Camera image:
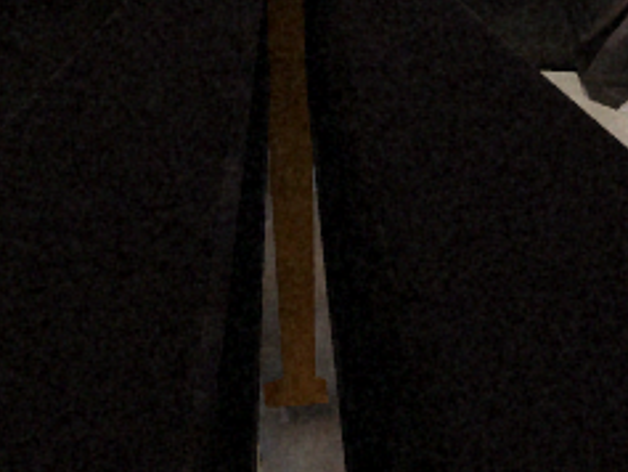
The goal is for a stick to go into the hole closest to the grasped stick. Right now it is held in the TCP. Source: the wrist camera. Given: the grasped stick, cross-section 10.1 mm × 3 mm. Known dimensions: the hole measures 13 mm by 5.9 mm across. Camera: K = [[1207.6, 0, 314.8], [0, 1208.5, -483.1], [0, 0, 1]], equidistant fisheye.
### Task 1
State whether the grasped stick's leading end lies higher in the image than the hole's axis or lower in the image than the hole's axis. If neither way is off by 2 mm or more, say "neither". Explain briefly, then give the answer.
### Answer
Leading end at x=296, y=397, hole at x=320, y=399
Gap along the axis ≈ 3.1 mm
Pushed straight in, it lands at x=298, y=401
Its miss has a component of 0.9 px down in the image
Scale that way ≈ 5.66 px/mm
Offset = 0.9 / 5.66 = 0.2 mm
So: neither
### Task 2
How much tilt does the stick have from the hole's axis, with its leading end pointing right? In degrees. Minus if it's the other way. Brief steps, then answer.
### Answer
Leading end at x=296, y=397
50 mm back along its center line: x=289, y=244
If it were straight, that would be at x=259, y=325
The difference has a component of 27.0 px right
At about 8.01 px/mm, that's 27.0 / 8.01 = 3.4 mm
Its tail end leans asin(3.4 / 50) = 4° that way, so its leading end points left
So: -4
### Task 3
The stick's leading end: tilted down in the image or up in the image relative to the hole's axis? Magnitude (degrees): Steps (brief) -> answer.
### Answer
Leading end at x=296, y=397
50 mm back along its center line: x=289, y=244
If it were straight, that would be at x=259, y=325
The difference has a component of 83.5 px up in the image
At about 7.24 px/mm, that's 83.5 / 7.24 = 11.5 mm
Its tail end leans asin(11.5 / 50) = 13° that way, so its leading end points down in the image
So: down, 13 deg
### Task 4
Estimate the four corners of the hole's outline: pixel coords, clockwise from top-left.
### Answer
x=277, y=388, x=357, y=377, x=363, y=410, x=282, y=421
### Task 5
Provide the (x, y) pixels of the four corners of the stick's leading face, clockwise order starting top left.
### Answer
x=263, y=392, x=326, y=386, x=328, y=402, x=265, y=408
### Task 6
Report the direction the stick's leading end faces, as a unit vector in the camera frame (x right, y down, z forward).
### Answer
[0.01, 0.91, 0.41]
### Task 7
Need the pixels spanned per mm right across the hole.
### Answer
6.3
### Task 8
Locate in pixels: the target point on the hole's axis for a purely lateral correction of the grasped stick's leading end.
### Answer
x=318, y=396
